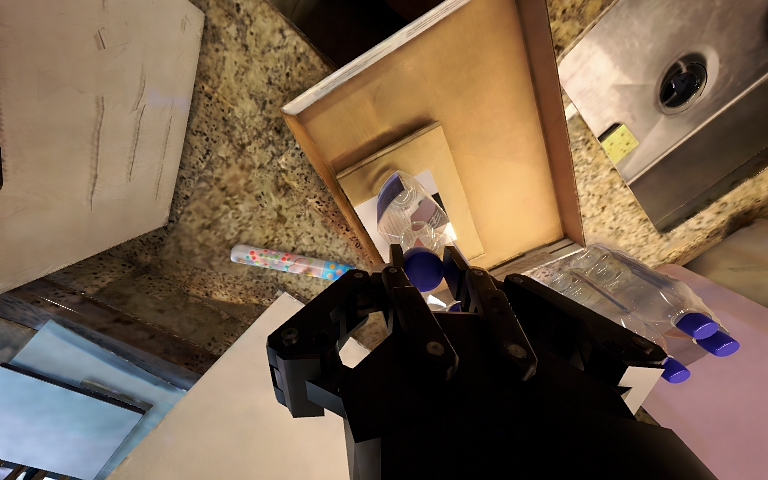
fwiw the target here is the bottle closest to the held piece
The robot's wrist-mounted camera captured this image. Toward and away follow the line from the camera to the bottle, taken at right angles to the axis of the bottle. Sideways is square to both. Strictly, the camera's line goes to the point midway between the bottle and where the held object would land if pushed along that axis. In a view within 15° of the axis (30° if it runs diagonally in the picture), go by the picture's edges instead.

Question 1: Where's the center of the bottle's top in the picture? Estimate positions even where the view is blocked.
[421, 246]

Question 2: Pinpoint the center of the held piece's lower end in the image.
[418, 264]

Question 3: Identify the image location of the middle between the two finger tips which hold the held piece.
[421, 255]

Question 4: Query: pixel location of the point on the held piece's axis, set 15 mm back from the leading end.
[422, 270]

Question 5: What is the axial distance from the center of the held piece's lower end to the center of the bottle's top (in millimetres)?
20

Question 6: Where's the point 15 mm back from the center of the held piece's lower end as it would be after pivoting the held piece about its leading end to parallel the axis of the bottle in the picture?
[422, 275]

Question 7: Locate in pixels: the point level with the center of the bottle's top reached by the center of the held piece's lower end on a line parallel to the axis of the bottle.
[414, 252]

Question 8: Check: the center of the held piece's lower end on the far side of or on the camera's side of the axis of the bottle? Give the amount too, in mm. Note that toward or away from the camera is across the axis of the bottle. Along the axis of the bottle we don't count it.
3 mm to the far side

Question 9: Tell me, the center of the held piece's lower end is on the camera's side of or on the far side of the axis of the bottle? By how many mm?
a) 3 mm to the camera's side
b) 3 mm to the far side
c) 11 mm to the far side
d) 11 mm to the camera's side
b

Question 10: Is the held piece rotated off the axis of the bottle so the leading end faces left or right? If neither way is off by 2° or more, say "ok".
Left

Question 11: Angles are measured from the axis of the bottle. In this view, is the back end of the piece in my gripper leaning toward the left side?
No

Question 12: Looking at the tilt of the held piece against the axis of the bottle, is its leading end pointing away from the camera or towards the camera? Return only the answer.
Away

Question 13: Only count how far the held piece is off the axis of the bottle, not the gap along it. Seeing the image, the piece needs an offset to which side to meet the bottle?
The right

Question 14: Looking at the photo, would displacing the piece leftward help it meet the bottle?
No
